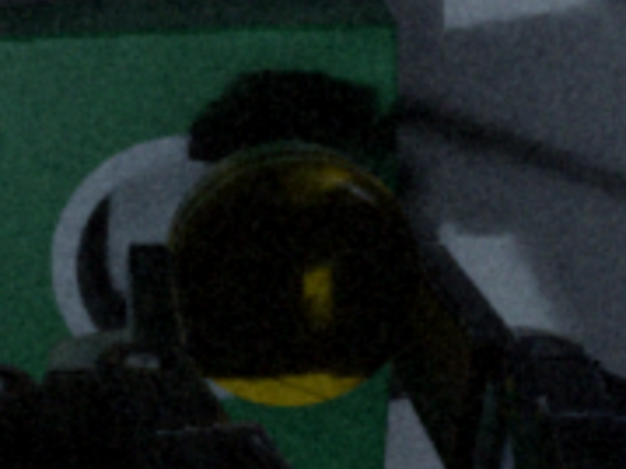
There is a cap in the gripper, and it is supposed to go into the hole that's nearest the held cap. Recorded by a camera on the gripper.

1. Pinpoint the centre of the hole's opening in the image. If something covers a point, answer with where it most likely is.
(193, 274)

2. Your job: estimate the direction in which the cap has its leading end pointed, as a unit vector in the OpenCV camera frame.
[0.03, -0.23, 0.97]

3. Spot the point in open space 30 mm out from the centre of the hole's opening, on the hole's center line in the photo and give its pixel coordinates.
(176, 355)

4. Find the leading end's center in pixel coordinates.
(284, 260)

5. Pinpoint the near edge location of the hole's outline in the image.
(203, 161)

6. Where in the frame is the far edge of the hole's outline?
(183, 378)

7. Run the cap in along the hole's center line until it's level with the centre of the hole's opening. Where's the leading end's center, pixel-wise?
(284, 242)

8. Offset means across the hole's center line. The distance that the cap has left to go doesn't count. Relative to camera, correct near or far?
Far

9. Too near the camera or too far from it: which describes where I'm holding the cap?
Too near the camera.

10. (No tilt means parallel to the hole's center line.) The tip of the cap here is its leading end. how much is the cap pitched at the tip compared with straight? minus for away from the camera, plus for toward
-6°

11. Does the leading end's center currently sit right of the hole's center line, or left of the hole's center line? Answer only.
right

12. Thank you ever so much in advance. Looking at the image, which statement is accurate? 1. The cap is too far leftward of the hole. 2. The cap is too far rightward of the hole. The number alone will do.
2
